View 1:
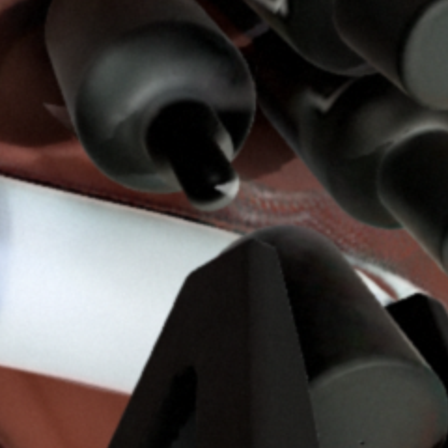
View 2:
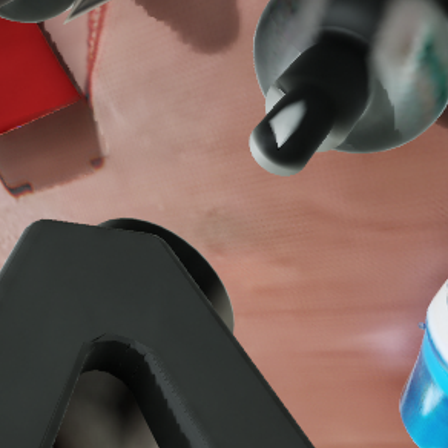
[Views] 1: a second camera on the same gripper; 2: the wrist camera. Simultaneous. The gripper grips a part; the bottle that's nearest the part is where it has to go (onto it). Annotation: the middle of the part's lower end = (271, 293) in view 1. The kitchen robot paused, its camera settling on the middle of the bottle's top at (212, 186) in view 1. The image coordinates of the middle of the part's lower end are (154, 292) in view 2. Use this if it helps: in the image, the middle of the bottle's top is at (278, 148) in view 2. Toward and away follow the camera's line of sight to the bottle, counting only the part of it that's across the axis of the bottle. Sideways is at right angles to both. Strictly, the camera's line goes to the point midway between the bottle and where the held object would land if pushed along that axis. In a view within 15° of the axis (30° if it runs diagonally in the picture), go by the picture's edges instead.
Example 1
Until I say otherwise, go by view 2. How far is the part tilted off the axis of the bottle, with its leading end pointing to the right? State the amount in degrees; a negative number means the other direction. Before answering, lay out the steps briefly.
Leading end at (154, 292)
10 mm back along its center line: (108, 348)
If it were straight, that would be at (108, 348)
The difference has a component of 0.9 px to the left
At about 9.54 px/mm, that's 0.9 / 9.54 = 0.1 mm
Its back end leans asin(0.1 / 10) = 1° that way, so its leading end points to the right
Answer: 1
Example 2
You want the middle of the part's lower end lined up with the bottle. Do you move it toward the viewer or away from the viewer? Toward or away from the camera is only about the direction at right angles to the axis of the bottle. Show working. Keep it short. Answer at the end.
View 2: leading end at (154, 292), bottle at (278, 148)
View 1: leading end at (271, 293), bottle at (212, 186)
Let g be the gap along the axis, d the offset away from view 2's camera, and s the offset to the right in view 2
s ≈ -0.7 mm
In view 2 it looks 21.8 mm out along the axis: 0.6 g + 0.8 d = 21.8
In view 1 it looks 15.6 mm out along the axis: 0.53 g - 0.76 d + 0.38 s = 15.6
Solving: g = 33.3 mm, d = 2.3 mm
Answer: Toward
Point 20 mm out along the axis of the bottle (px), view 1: (250, 250)
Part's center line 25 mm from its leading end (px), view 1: (349, 422)
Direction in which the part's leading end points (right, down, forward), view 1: [-0.28, -0.37, 0.88]
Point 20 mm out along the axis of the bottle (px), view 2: (218, 223)
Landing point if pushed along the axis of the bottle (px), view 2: (266, 155)
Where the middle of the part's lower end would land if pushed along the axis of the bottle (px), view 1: (204, 177)
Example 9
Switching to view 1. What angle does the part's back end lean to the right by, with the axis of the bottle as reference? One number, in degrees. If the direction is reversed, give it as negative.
1
